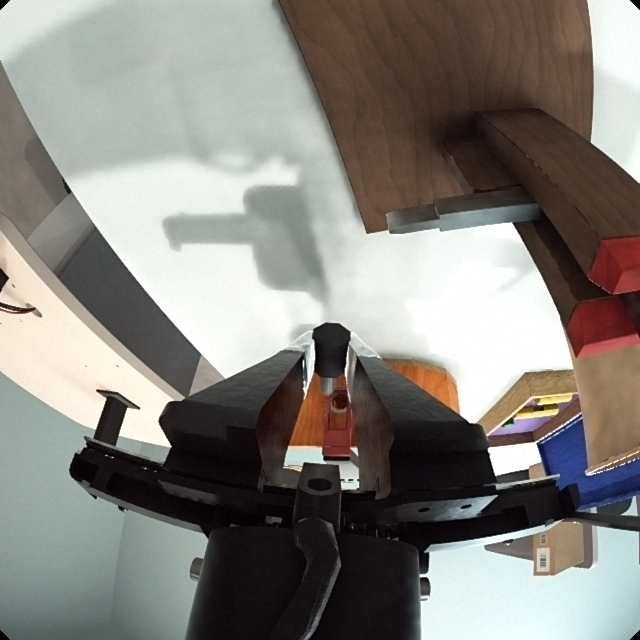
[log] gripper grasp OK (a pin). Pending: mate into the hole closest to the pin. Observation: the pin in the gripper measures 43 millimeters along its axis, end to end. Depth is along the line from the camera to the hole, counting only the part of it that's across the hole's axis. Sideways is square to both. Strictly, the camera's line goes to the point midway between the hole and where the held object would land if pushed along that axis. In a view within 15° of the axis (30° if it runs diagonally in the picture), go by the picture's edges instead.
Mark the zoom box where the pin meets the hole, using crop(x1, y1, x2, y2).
crop(270, 340, 380, 450)
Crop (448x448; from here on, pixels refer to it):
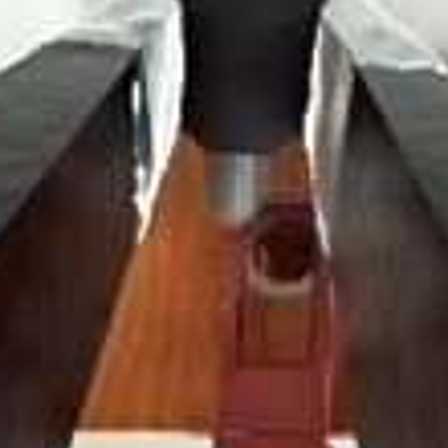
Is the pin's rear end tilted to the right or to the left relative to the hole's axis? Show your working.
Leading end at (232, 212)
30 mm back along its center line: (244, 55)
If it were straight, that would be at (169, 101)
The difference has a component of 88.7 px to the right
At about 8.86 px/mm, that's 88.7 / 8.86 = 10.0 mm
Its rear end leans asin(10.0 / 30) = 19° that way, so its leading end points to the left
Answer: Right
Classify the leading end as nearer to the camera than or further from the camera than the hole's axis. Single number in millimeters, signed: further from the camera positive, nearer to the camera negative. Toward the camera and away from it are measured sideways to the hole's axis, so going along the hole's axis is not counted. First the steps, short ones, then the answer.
Leading end at (232, 212), hole at (278, 285)
Gap along the axis ≈ 22.9 mm
Pushed straight in, it lands at (268, 275)
Its miss has a component of 13.2 px further from the camera
Scale that way ≈ 6.12 px/mm
Offset = 13.2 / 6.12 = 2.2 mm
Answer: 2.2
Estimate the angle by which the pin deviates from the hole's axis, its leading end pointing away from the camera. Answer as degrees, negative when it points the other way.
-3
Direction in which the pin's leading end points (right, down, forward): [-0.03, 0.76, 0.64]
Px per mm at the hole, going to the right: 6.8
